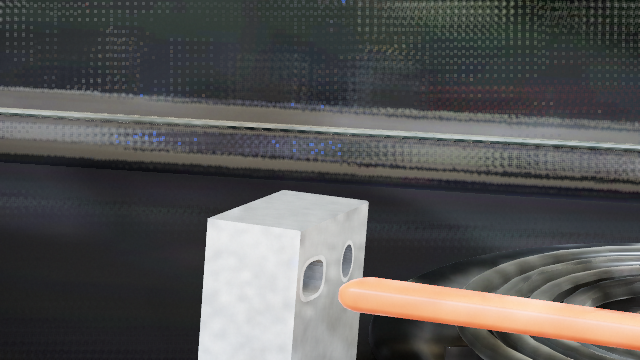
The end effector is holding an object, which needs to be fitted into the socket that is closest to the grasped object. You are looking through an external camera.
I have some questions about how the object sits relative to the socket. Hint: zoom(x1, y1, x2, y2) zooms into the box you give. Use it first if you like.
zoom(200, 30, 530, 360)
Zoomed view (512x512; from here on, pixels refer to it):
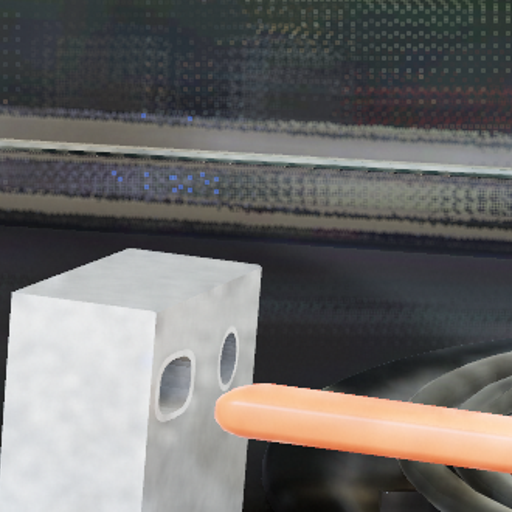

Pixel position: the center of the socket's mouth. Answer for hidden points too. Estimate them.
(175, 385)

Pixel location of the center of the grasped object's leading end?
(224, 406)

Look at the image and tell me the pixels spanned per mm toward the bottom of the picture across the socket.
5.6

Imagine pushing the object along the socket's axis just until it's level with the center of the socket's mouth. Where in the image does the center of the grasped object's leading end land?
(161, 397)

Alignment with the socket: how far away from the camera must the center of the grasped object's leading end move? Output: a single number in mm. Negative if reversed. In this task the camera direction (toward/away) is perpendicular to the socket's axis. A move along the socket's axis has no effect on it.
+7.1

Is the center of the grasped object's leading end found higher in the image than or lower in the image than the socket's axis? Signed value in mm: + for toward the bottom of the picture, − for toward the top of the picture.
+2.5

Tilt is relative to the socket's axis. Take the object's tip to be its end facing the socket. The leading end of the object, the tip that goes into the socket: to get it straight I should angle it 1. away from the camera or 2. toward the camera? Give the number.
2

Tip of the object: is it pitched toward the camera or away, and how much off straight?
Away, 8°
